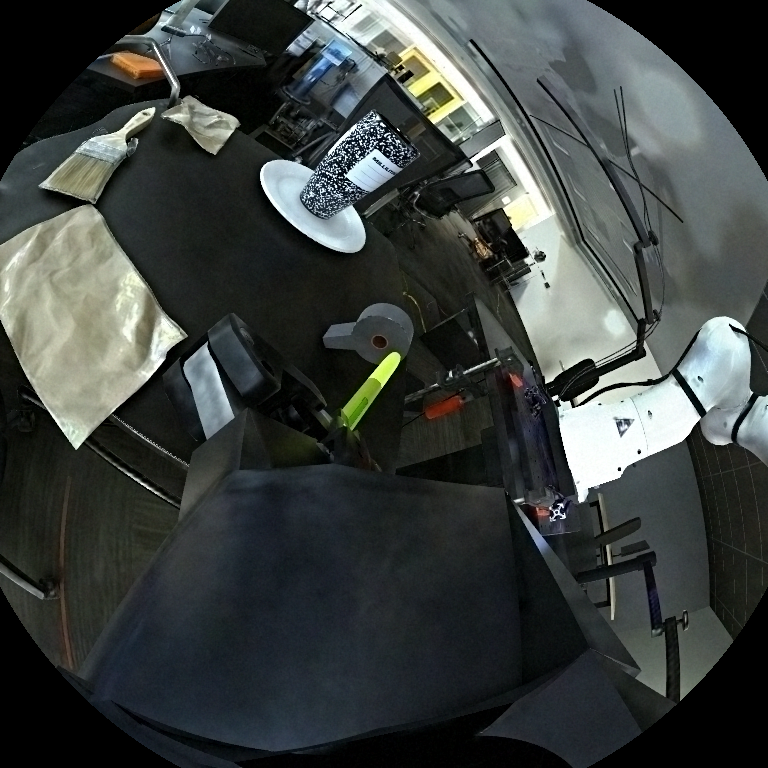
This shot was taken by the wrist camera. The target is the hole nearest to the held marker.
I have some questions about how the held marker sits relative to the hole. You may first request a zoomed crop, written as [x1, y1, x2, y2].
[360, 320, 460, 420]
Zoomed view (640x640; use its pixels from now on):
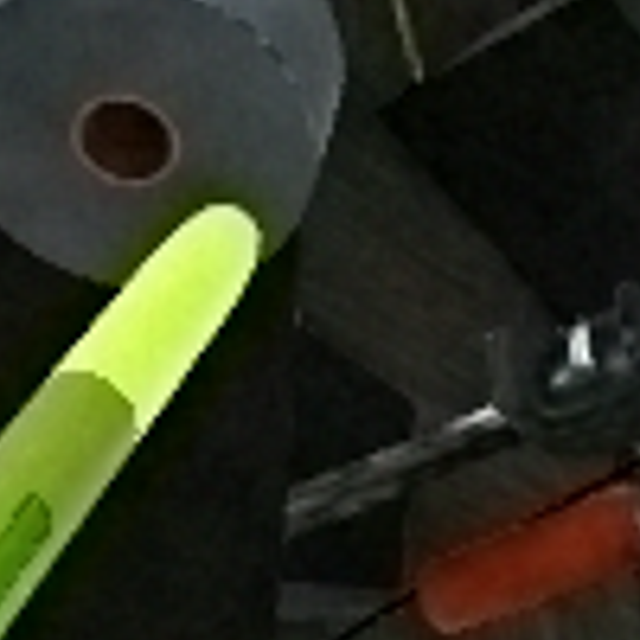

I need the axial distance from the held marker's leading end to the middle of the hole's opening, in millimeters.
13.4

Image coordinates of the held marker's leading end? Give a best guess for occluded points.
(228, 233)

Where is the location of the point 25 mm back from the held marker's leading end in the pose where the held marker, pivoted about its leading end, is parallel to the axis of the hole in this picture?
(188, 352)

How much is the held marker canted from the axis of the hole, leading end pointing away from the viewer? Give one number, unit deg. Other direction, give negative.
8.6

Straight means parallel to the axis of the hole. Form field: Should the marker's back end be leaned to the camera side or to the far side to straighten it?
The back end should be leaned 8.6° to the far side.

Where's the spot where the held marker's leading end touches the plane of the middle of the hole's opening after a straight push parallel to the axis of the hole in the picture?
(248, 177)

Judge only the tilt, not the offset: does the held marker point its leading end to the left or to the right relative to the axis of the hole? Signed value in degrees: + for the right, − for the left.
10.1

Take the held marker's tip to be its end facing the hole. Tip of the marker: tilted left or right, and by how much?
Right by 10.1°

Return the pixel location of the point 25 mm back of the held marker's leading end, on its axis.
(165, 315)

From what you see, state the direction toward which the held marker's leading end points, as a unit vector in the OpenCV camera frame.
[0.35, -0.48, 0.81]

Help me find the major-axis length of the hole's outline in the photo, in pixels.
94

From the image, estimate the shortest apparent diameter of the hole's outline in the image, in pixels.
74

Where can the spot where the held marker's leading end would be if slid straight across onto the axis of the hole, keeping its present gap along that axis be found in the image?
(101, 195)

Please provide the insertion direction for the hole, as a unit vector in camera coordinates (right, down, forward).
[0.23, -0.66, 0.72]
